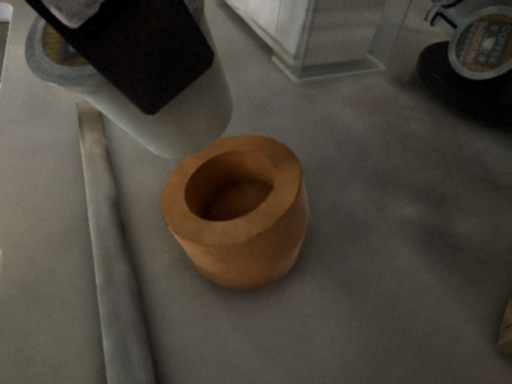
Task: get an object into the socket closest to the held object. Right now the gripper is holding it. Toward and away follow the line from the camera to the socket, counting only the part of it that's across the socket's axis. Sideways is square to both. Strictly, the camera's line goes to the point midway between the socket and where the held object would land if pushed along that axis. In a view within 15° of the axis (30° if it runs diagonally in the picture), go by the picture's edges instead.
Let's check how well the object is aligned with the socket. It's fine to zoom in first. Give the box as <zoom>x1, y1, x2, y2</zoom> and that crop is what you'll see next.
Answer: <zoom>130, 30, 360, 260</zoom>
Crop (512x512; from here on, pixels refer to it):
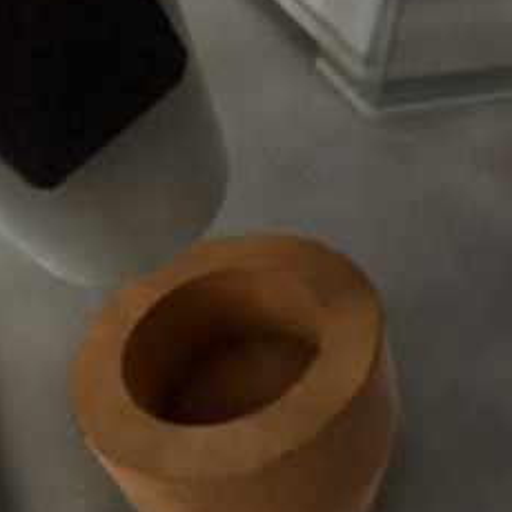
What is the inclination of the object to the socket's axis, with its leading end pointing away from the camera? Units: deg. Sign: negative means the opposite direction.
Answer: 13
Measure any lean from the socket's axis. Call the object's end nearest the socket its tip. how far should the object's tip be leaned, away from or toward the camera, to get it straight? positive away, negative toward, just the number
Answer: -13°
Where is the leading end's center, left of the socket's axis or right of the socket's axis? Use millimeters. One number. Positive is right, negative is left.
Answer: -4
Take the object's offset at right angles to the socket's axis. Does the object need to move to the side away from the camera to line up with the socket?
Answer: No
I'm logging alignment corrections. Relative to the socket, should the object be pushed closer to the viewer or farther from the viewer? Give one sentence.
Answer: It should be pushed closer to the viewer.
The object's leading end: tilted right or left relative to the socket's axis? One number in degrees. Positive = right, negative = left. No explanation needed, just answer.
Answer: 7
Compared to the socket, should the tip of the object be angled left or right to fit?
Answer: Left.
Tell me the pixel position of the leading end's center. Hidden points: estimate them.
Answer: (127, 192)
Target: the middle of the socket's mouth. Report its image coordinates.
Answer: (220, 339)
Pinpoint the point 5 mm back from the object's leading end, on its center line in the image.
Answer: (114, 173)
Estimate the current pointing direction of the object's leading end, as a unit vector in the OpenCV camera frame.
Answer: [0.26, 0.42, 0.87]
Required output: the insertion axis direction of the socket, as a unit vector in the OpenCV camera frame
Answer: [0.23, 0.64, 0.73]
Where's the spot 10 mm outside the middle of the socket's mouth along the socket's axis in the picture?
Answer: (204, 304)
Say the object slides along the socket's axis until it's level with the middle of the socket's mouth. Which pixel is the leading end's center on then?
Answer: (195, 333)
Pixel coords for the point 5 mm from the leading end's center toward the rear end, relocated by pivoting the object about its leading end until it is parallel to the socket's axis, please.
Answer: (116, 167)
